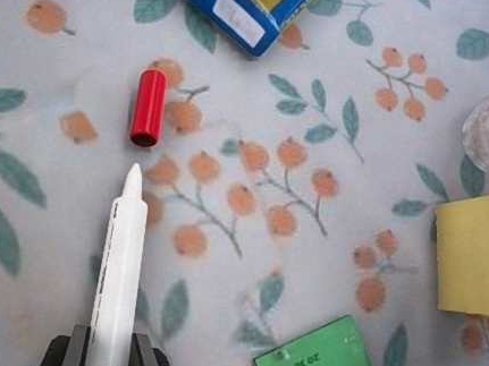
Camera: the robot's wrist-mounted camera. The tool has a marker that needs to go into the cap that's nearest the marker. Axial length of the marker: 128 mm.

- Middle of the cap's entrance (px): [143, 140]
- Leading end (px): [136, 164]
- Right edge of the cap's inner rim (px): [155, 142]
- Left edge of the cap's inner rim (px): [130, 138]
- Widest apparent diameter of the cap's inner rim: 25 px
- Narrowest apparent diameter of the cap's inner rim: 13 px
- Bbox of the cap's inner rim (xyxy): [131, 133, 155, 146]
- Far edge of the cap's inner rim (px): [142, 146]
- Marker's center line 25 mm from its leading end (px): [130, 203]
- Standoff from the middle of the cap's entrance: 13.4 mm
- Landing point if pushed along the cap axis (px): [140, 142]
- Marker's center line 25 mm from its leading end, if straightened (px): [129, 208]
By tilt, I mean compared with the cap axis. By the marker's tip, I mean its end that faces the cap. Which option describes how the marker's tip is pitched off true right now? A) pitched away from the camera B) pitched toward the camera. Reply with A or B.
A
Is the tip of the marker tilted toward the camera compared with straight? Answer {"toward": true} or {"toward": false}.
{"toward": false}
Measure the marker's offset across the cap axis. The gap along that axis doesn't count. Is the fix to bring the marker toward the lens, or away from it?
Toward the lens, 2.4 mm.
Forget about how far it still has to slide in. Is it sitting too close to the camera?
No
